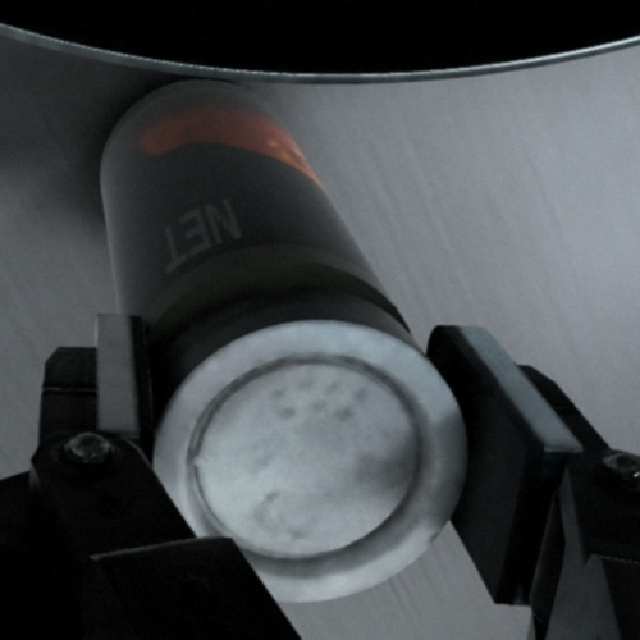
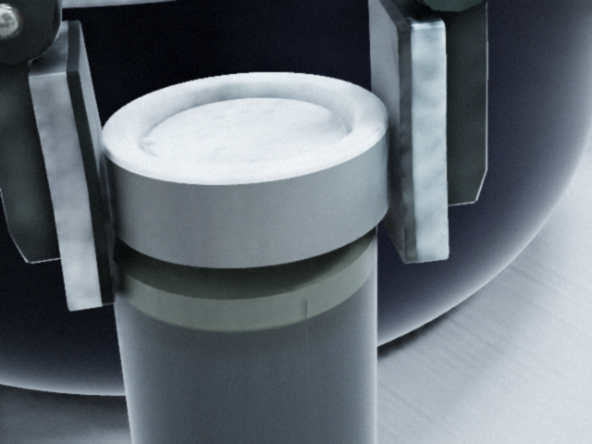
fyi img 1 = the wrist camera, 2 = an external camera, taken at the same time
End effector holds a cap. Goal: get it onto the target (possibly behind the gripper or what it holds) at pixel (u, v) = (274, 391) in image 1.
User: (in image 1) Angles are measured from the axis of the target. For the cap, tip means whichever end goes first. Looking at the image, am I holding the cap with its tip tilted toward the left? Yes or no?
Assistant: Yes
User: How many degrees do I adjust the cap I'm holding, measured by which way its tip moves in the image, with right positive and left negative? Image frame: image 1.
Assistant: 2°
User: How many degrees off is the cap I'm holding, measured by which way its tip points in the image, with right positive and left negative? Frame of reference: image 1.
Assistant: -2°
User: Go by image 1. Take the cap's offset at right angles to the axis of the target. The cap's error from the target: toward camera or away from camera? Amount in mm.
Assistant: Away from camera, 3 mm.
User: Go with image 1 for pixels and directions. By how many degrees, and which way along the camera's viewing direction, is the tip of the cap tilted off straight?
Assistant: 5° away from the camera
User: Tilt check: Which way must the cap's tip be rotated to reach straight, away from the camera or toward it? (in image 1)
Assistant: The tip must be rotated 5° toward the camera.
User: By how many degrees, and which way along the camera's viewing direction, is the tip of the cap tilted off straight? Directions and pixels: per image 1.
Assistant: 5° away from the camera
